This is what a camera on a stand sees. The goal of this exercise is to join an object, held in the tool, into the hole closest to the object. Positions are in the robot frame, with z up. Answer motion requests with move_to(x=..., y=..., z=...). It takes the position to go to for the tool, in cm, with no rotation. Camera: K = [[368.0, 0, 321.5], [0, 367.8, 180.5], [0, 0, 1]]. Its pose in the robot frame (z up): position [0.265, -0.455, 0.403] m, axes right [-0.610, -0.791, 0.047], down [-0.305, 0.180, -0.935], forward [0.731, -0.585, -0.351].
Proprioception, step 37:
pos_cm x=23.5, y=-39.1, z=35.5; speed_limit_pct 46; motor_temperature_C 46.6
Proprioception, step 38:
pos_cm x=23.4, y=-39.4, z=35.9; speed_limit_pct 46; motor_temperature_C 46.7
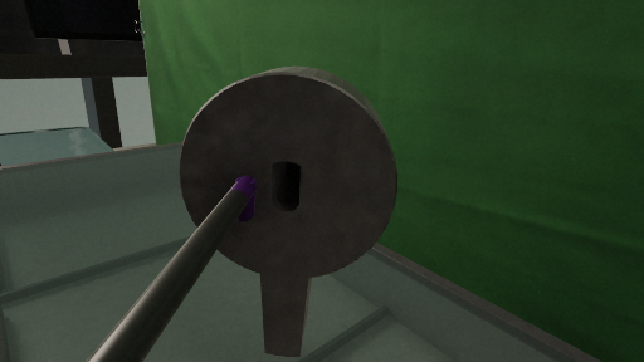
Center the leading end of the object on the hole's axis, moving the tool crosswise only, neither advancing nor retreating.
move_to(x=22.8, y=-40.1, z=36.0)
